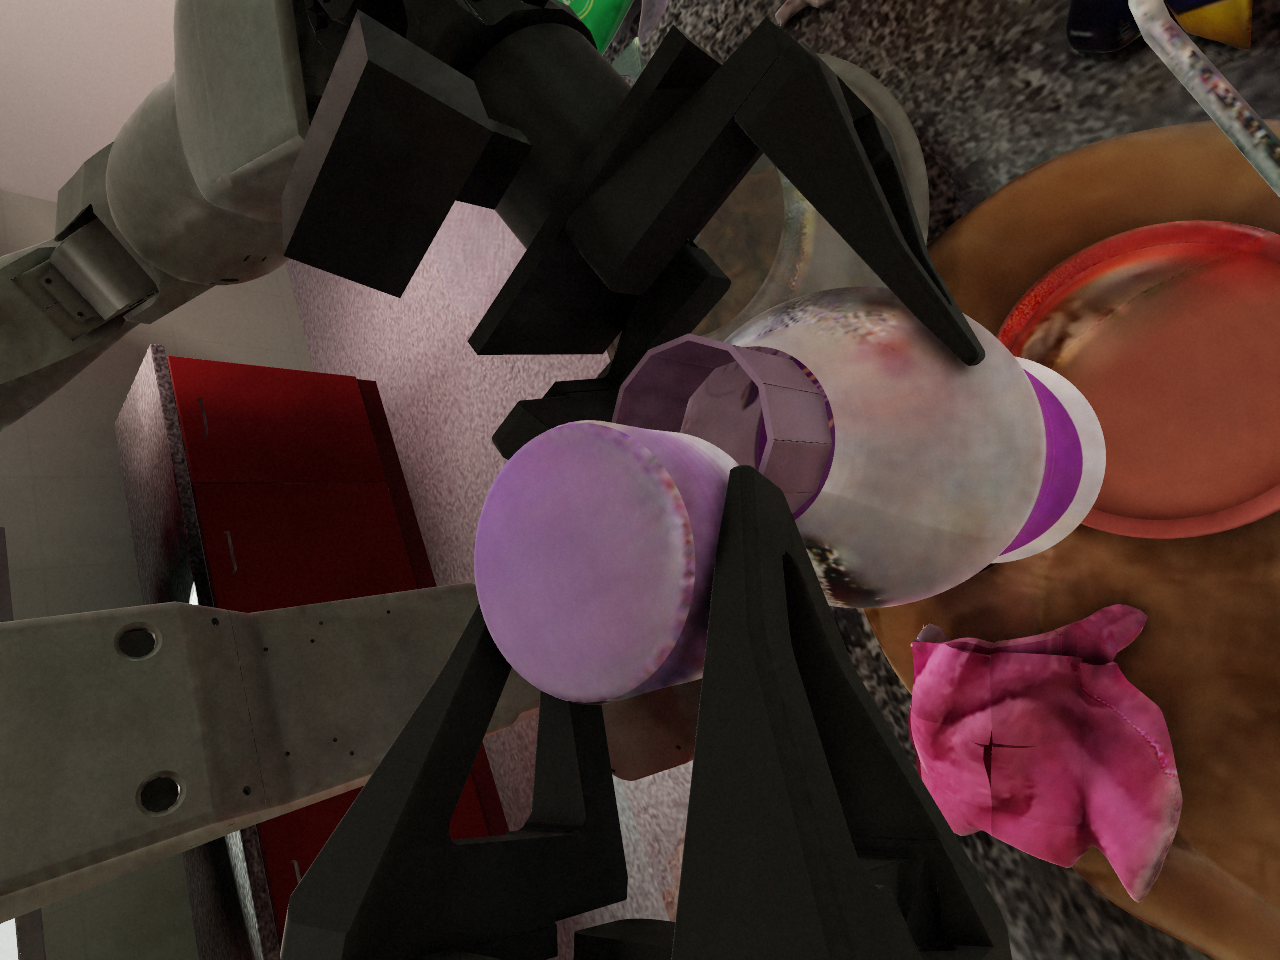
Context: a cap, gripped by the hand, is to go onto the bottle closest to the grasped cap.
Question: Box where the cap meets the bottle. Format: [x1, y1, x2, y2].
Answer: [370, 280, 1040, 950]
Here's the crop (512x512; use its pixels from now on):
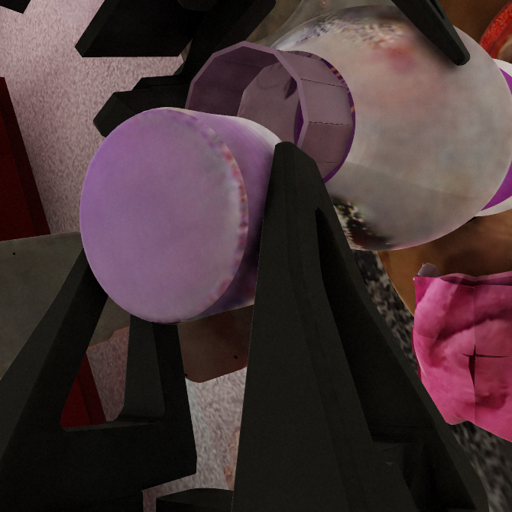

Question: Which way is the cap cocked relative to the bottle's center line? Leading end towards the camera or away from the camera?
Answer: away

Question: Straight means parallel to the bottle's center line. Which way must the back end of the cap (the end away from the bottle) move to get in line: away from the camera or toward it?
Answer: Away from the camera

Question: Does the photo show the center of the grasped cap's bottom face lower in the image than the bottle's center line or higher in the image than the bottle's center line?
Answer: lower

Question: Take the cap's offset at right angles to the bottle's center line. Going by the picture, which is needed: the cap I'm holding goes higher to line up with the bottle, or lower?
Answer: higher

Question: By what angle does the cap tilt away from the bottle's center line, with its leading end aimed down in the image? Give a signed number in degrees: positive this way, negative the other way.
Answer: +4
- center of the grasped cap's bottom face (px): x=220, y=210
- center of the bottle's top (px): x=239, y=119
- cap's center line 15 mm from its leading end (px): x=187, y=212
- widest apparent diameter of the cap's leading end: 192 px
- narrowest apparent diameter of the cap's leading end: 164 px
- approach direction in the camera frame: [0.65, -0.01, 0.76]
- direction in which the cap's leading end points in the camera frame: [0.54, 0.06, 0.84]
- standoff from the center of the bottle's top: 10.3 mm
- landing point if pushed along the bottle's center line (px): x=244, y=207
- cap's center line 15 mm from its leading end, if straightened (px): x=180, y=216
